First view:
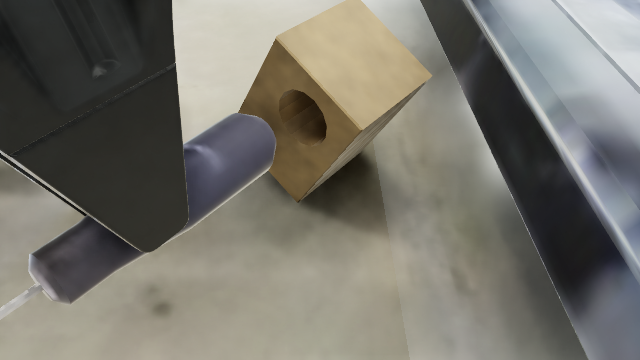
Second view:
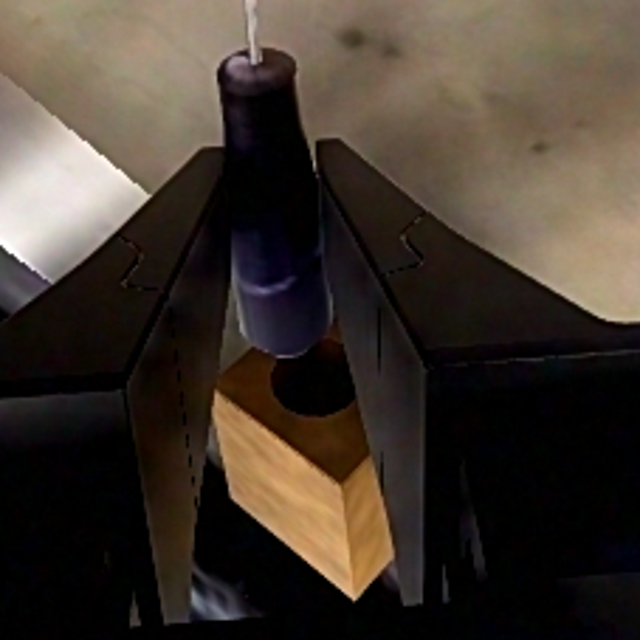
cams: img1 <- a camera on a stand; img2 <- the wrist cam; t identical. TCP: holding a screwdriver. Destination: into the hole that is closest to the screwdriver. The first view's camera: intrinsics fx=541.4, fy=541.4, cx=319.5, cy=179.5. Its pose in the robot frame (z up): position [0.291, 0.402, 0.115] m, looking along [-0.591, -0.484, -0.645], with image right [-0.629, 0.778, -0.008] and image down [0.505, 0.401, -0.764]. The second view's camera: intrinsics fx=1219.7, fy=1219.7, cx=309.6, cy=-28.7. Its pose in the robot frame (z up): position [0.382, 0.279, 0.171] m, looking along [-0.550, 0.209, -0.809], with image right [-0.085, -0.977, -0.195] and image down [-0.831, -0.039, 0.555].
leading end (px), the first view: [261, 133]
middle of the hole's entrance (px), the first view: [302, 118]
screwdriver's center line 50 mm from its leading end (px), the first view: [78, 260]
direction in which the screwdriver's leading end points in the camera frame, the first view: [0.63, -0.53, 0.57]
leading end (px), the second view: [288, 335]
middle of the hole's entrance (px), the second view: [317, 376]
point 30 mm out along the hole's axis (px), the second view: [302, 260]
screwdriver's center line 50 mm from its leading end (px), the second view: [261, 102]
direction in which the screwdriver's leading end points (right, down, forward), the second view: [0.07, 0.85, 0.52]
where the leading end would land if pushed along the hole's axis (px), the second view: [297, 402]
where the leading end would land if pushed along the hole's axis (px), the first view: [308, 102]
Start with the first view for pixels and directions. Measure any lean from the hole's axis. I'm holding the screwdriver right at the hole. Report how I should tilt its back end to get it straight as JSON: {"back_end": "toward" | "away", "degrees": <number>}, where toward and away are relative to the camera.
{"back_end": "toward", "degrees": 2}
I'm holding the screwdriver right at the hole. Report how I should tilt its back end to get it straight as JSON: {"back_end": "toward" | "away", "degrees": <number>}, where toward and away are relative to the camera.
{"back_end": "toward", "degrees": 2}
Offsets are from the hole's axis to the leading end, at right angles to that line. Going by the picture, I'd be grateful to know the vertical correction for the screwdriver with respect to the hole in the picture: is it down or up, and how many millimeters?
Down, 2.5 mm
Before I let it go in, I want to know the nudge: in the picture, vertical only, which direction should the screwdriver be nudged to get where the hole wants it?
Down
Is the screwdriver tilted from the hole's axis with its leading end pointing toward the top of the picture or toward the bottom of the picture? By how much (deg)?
up, 1 degree
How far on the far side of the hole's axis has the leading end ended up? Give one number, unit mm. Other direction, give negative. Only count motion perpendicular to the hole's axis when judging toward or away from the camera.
-5.9
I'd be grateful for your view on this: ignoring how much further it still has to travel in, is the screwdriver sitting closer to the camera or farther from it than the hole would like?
closer
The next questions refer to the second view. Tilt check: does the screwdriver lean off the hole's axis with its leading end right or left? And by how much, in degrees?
left, 1 degree
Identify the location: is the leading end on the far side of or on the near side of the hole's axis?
near side
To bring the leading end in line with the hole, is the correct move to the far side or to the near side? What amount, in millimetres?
far side, 4.9 mm
